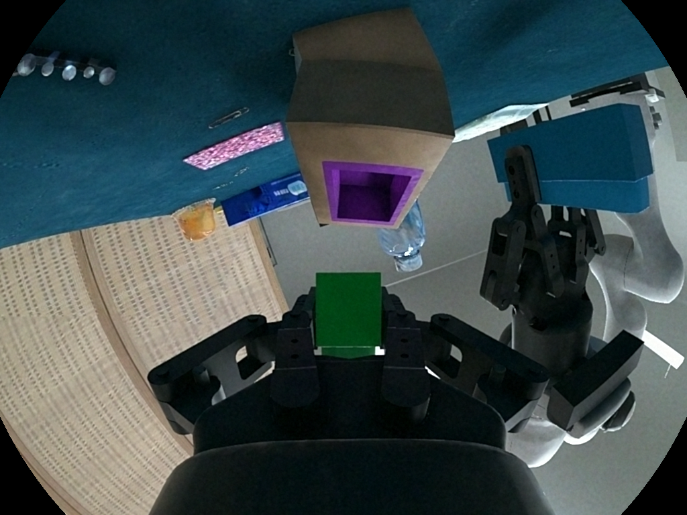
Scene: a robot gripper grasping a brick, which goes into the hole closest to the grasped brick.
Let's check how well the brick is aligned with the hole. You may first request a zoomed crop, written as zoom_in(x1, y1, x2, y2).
zoom_in(220, 80, 540, 400)
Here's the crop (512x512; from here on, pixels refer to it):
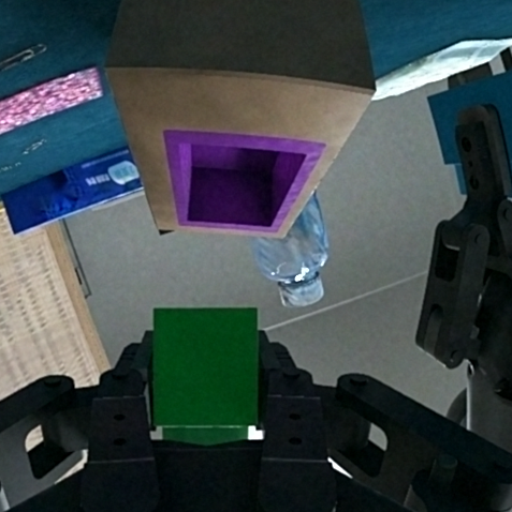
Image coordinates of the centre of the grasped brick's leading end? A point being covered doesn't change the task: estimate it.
(205, 309)
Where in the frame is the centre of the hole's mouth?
(234, 193)
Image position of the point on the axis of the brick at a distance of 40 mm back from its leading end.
(205, 416)
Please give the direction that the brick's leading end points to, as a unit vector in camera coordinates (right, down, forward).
[0.00, -1.00, 0.08]
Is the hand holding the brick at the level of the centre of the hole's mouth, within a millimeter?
no
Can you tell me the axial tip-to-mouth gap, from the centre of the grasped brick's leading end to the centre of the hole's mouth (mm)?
39.1 mm
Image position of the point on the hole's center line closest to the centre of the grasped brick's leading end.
(228, 305)
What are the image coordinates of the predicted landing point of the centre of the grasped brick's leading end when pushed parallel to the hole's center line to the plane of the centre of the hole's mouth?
(212, 208)
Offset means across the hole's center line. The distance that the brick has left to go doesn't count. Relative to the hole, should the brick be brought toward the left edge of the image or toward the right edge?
It should be brought toward the right edge.
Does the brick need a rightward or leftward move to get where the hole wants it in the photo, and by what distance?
Rightward, 8.0 mm
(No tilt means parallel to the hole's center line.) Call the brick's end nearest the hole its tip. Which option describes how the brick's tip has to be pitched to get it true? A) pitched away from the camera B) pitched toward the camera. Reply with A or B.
A
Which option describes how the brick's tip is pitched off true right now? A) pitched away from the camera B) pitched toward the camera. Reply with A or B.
B
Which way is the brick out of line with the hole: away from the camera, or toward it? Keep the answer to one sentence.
It is out of line away from the camera.
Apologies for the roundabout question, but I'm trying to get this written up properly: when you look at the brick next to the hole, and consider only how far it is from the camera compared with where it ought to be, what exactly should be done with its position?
Move it closer to the camera
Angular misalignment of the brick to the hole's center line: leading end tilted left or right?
left
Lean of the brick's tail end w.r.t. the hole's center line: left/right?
right
